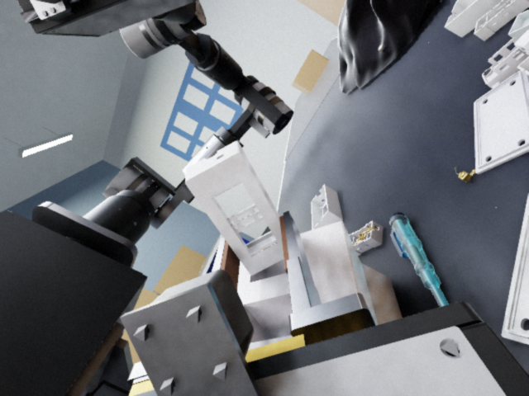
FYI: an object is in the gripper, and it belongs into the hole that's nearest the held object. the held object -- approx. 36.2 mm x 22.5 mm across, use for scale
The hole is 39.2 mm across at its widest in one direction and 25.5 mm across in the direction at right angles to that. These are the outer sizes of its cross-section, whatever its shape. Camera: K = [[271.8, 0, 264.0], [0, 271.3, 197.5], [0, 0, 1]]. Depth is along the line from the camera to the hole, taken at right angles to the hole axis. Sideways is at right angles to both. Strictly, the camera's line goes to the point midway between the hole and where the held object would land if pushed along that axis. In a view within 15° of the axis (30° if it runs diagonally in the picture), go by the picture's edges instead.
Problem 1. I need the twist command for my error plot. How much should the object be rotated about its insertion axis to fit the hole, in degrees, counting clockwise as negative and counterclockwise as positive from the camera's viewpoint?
-18°
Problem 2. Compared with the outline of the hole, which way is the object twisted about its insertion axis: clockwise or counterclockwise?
It's twisted counterclockwise.
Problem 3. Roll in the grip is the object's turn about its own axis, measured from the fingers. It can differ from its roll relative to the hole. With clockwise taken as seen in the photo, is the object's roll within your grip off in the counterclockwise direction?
Yes
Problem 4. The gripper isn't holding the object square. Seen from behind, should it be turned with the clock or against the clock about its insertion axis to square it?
It should be turned with the clock.
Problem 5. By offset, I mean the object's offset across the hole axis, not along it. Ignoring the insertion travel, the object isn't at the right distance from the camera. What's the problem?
It's too far from the camera.
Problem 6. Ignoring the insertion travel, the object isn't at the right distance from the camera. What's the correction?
Bring it closer to the camera.
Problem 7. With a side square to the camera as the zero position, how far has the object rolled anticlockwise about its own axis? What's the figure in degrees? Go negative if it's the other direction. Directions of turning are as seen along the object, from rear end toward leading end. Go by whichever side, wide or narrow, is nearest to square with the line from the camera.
-8
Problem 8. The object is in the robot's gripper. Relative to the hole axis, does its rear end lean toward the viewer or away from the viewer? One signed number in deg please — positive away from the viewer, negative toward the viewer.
-1
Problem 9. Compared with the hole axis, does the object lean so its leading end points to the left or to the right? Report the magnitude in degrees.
1 deg left
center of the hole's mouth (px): (275, 261)
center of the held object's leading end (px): (270, 254)
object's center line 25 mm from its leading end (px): (254, 228)
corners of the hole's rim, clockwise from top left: (253, 255), (302, 240), (302, 268), (248, 283)
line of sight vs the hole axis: 51 deg
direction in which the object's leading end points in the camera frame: [0.44, 0.78, 0.45]
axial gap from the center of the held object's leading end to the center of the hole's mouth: 3.9 mm
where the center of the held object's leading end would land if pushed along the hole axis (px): (273, 258)
